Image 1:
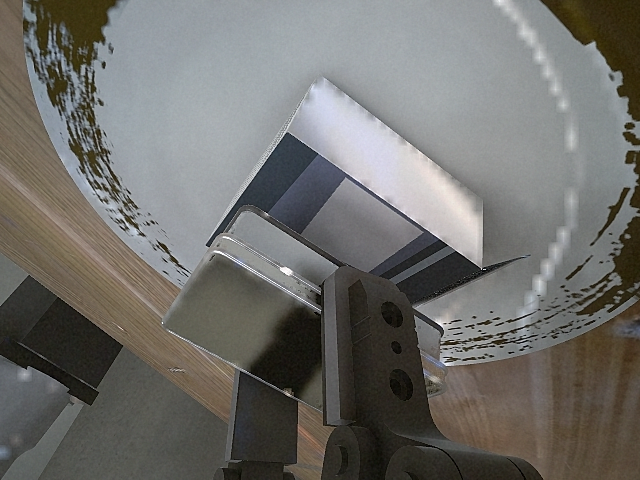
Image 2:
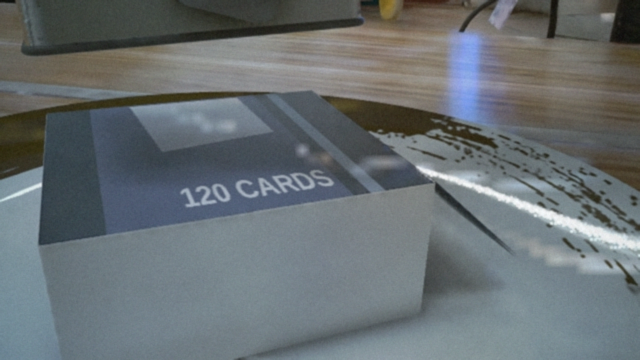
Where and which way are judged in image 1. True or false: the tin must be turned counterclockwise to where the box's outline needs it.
False
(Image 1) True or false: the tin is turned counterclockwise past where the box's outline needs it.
True
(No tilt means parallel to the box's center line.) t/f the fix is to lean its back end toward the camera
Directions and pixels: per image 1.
false
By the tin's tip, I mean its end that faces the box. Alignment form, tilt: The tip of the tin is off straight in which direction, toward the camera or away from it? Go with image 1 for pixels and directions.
The tip is off straight by 5° away from the camera.
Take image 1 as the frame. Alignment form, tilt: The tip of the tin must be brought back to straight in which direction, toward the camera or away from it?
The tip must be brought back 5° toward the camera.
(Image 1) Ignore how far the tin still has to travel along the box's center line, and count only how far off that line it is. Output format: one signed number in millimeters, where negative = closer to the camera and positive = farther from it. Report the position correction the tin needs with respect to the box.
8.9
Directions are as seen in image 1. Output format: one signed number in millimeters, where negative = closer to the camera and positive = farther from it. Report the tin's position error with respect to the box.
-8.9
